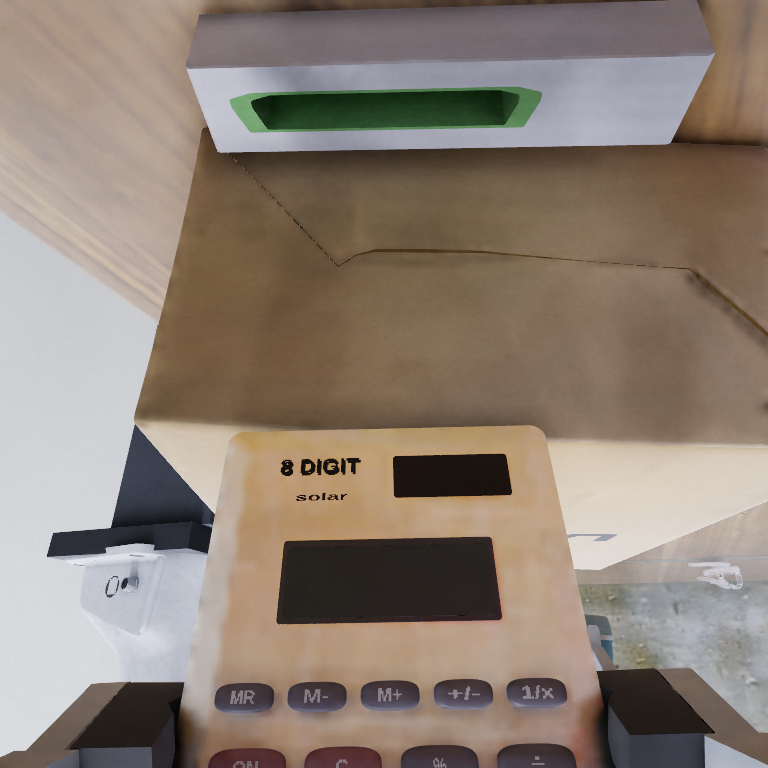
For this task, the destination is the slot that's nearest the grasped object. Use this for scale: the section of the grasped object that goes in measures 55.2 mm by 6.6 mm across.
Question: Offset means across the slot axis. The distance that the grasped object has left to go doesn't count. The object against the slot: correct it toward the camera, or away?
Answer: toward the camera
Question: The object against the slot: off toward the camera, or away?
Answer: away
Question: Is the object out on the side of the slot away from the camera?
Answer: Yes
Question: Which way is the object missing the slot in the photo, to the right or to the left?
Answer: It's missing it to the right.
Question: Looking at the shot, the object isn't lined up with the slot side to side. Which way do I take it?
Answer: Left
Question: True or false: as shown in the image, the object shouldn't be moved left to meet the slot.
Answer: False
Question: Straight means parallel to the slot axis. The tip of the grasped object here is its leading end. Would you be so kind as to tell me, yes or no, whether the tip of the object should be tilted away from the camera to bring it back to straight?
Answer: No
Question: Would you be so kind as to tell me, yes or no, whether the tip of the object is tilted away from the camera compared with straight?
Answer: Yes
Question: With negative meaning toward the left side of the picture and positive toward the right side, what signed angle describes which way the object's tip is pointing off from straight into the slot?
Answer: -2°
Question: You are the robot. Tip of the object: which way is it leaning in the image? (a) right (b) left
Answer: b
